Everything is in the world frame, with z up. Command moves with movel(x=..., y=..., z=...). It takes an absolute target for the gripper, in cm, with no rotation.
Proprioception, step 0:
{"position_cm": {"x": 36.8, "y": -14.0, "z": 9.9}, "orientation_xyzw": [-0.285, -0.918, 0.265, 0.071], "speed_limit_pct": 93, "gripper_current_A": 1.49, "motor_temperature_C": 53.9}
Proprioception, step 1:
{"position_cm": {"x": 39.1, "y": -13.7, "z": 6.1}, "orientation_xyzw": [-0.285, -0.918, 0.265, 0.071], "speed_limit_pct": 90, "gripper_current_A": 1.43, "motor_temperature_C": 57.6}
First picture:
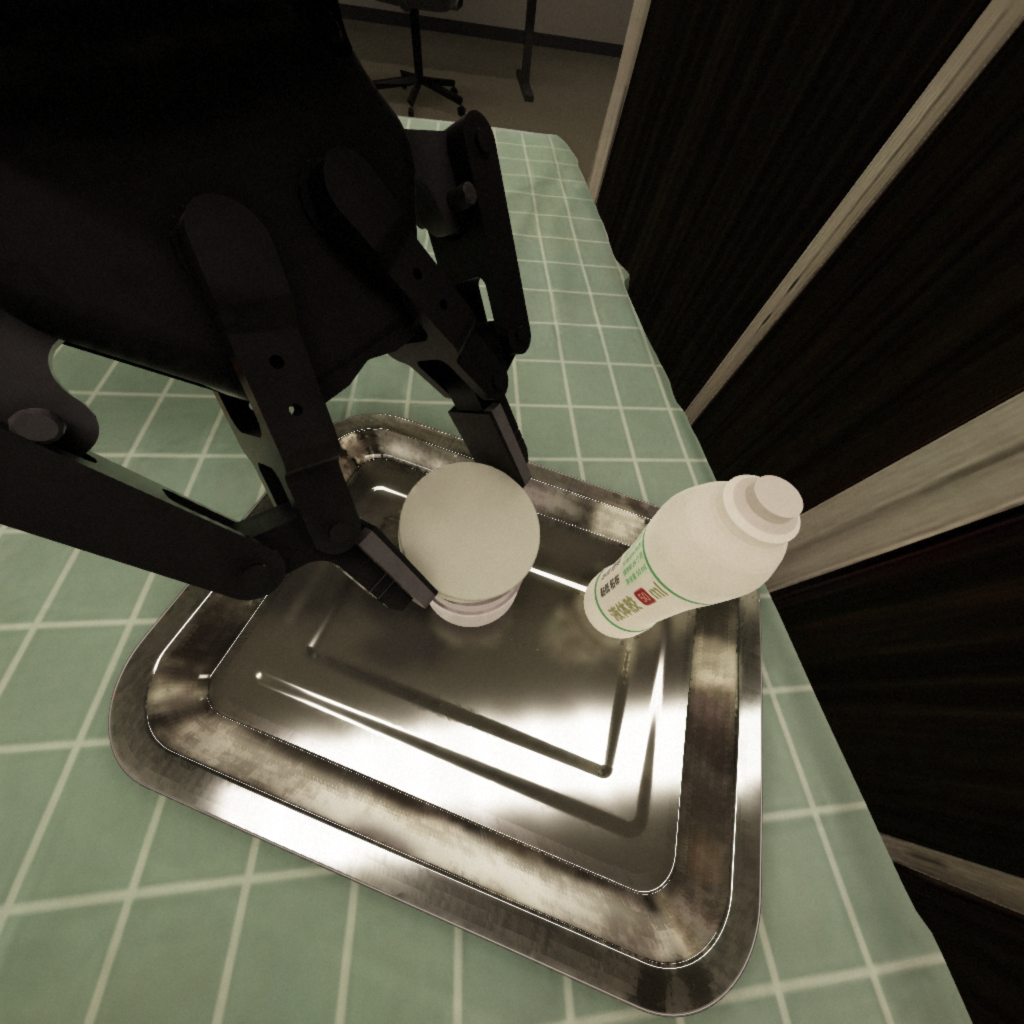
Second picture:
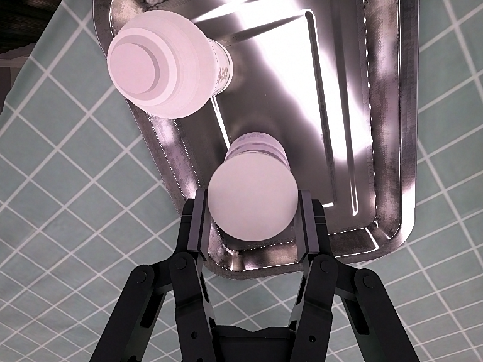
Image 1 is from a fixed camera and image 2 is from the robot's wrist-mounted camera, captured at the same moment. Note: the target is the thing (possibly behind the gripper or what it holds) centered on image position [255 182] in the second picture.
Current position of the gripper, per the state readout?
{"x": 39.1, "y": -13.7, "z": 6.1}

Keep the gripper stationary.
movel(x=39.1, y=-13.7, z=6.1)

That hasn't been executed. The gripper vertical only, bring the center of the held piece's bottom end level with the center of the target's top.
movel(x=39.1, y=-13.7, z=5.2)
